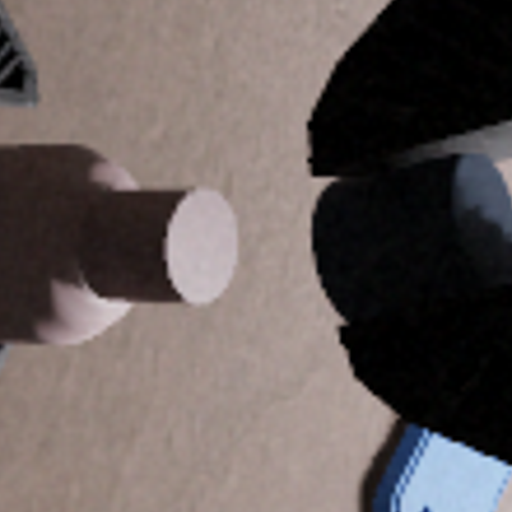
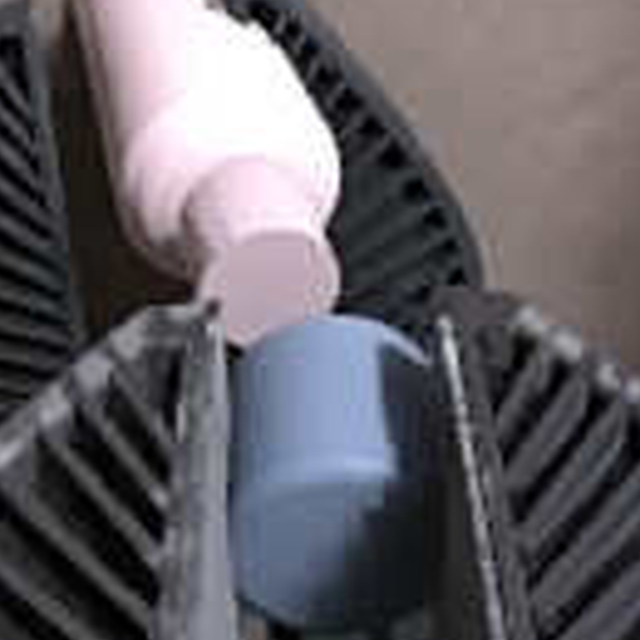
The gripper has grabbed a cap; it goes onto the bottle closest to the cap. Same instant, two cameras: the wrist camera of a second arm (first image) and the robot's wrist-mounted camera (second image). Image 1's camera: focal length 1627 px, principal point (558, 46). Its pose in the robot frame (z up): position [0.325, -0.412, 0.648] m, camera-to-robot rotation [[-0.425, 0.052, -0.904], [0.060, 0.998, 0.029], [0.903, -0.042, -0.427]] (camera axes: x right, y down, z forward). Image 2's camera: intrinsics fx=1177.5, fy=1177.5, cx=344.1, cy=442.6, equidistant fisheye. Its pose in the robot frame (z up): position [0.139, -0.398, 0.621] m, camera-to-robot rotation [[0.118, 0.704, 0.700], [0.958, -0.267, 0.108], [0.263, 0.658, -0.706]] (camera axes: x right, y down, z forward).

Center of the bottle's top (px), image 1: (203, 246)
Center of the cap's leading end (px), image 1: (351, 255)
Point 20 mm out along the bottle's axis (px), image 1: (375, 248)
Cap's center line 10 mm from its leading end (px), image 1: (441, 232)
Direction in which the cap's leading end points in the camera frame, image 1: [-0.89, 0.26, 0.37]
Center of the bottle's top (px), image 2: (270, 290)
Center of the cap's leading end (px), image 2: (331, 399)
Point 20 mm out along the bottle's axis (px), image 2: (334, 458)
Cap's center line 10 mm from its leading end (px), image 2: (336, 501)
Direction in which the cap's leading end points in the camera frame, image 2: [-0.04, -0.66, 0.75]
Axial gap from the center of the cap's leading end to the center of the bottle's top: 16.2 mm
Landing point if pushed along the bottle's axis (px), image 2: (278, 270)
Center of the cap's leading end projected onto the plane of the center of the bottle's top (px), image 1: (214, 253)
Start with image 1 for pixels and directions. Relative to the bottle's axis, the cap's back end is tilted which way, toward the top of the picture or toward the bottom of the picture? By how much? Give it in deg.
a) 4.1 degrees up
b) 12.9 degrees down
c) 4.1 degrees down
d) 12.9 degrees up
d
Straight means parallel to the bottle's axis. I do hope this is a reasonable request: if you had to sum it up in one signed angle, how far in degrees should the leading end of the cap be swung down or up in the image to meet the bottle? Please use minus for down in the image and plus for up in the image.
+12.9°
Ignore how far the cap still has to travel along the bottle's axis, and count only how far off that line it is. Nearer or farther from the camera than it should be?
farther
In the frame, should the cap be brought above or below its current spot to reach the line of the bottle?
Above
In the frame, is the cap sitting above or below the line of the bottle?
Below
